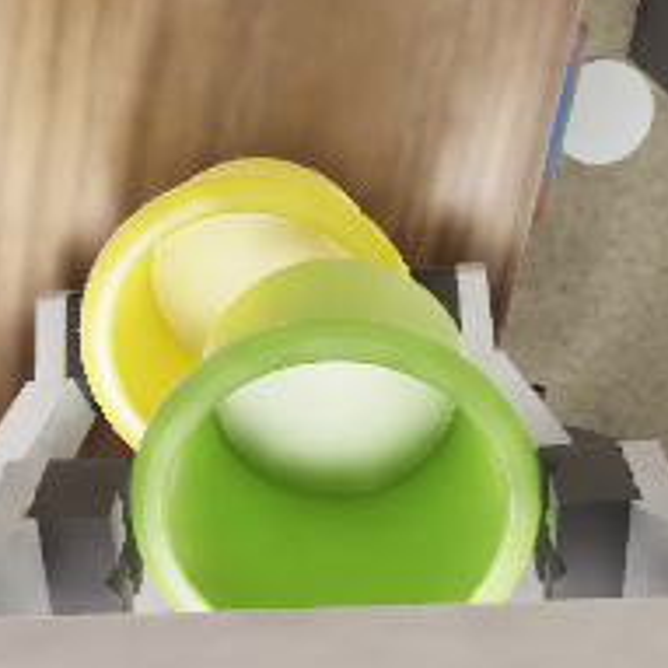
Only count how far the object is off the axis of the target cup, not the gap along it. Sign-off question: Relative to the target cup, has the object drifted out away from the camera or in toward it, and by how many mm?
In toward the camera, 2.7 mm
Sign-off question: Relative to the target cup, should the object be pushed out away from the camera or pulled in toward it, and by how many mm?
Out away from the camera, 2.7 mm
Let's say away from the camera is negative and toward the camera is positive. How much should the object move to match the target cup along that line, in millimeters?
-2.7 mm
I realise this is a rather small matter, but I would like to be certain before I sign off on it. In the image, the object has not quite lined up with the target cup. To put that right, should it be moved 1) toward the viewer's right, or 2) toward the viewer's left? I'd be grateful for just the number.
2
